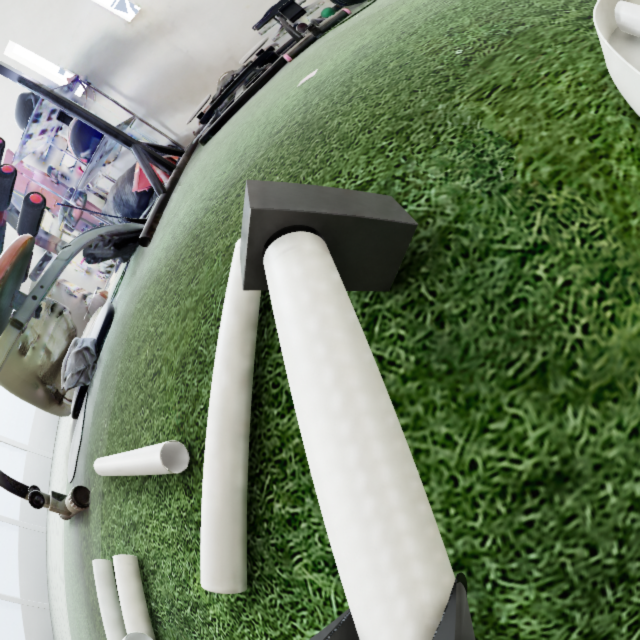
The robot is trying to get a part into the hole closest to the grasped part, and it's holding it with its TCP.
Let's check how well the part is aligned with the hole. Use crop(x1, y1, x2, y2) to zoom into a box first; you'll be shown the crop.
crop(130, 150, 450, 470)
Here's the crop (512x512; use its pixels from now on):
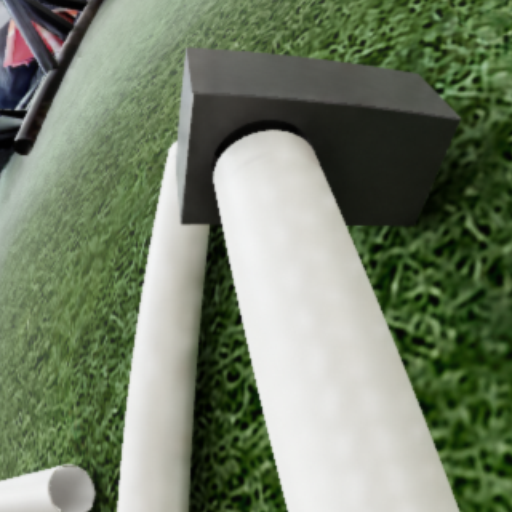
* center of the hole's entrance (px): [263, 165]
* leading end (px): [265, 172]
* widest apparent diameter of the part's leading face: 105 px
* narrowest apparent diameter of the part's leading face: 78 px
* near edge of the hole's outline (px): [250, 122]
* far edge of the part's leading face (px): [276, 207]
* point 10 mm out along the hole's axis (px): [270, 186]
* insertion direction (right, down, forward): [-0.24, -0.71, 0.66]
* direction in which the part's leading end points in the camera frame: [-0.25, -0.77, 0.59]
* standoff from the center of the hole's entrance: 0.41 cm
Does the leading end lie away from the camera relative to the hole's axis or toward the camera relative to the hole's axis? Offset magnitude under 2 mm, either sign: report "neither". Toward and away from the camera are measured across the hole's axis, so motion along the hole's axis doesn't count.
neither
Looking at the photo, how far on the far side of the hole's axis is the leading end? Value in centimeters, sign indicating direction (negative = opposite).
-0.05
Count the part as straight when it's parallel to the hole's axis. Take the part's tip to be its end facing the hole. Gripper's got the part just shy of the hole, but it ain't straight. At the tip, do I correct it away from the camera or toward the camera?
Away
